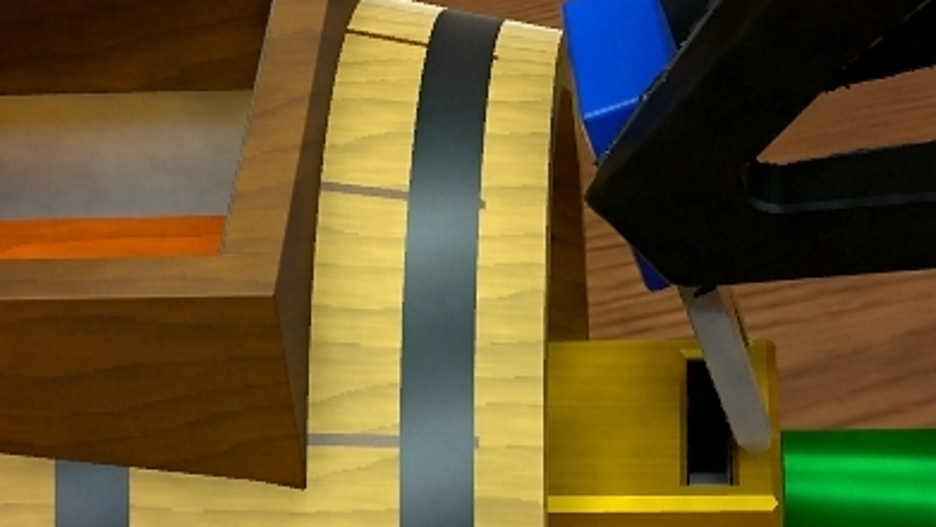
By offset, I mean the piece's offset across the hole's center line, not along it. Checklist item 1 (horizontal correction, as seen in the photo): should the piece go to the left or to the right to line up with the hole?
Left
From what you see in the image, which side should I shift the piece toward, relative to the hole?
The left
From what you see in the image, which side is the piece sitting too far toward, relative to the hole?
The right
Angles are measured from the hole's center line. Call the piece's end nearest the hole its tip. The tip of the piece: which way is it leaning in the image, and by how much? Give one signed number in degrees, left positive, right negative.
-16°
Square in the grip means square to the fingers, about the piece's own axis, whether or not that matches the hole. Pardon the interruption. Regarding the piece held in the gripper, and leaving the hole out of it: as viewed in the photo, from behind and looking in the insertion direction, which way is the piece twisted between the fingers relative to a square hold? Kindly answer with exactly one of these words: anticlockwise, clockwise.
anticlockwise
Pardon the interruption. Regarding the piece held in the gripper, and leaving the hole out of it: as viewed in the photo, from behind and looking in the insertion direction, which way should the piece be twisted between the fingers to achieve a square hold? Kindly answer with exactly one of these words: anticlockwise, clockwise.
clockwise
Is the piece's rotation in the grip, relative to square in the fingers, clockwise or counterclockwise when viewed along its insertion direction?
Counterclockwise
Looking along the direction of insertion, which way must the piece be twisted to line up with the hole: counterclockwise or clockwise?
clockwise
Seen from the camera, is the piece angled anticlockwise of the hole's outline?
Yes
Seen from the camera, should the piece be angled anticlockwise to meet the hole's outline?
No
